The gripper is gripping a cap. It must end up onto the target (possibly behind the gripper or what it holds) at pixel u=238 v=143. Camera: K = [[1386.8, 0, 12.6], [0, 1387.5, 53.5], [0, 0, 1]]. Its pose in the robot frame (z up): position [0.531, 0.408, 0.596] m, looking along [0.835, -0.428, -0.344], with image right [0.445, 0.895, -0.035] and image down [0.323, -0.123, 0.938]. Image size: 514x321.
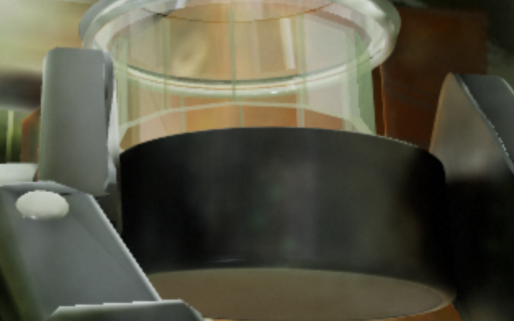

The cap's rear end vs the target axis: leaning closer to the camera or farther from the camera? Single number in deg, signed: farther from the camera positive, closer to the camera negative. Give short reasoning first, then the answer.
Leading end at (273, 168)
10 mm back along its center line: (275, 253)
If it were straight, that would be at (276, 252)
The difference has a component of 0.6 px farther from the camera
At about 1.86 px/mm, that's 0.6 / 1.86 = 0.3 mm
Its rear end leans asin(0.3 / 10) = 2° that way, so its leading end points closer to the camera
Answer: 2

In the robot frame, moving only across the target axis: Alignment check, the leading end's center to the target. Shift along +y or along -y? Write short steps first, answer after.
Move right ≈ -4.1 mm, along [0.29, 0.96, 0.00]
Move farther from the camera ≈ 10.7 mm, along [0.96, -0.29, 0.00]
y: -4.1 × 0.96 + 10.7 × -0.29 = -7.0 mm
Answer: -y

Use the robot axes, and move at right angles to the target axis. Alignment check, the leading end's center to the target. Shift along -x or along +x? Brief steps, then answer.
Move right ≈ -4.1 mm, along [0.29, 0.96, 0.00]
Move farther from the camera ≈ 10.7 mm, along [0.96, -0.29, 0.00]
x: -4.1 × 0.29 + 10.7 × 0.96 = 9.1 mm
Answer: +x

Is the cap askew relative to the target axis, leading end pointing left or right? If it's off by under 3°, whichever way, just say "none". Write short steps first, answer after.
Leading end at (273, 168)
10 mm back along its center line: (275, 253)
If it were straight, that would be at (276, 252)
The difference has a component of 0.9 px left
At about 8.88 px/mm, that's 0.9 / 8.88 = 0.1 mm
Its rear end leans asin(0.1 / 10) = 1° that way, so its leading end points right
Answer: none

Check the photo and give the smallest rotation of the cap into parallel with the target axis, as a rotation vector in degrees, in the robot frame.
[-1, -1, 0]

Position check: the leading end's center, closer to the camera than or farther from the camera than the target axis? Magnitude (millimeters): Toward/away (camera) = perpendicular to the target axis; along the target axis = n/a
closer, 10.7 mm

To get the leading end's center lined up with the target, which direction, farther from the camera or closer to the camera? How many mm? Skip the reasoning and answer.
farther, 10.7 mm

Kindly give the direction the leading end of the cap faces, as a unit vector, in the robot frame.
[-0.03, 0.02, -1.00]
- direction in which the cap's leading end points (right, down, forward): [0.04, -0.95, 0.31]

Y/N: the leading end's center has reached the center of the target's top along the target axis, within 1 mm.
no
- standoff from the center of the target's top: 6.3 mm
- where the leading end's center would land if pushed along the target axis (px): (272, 117)
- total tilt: 2°
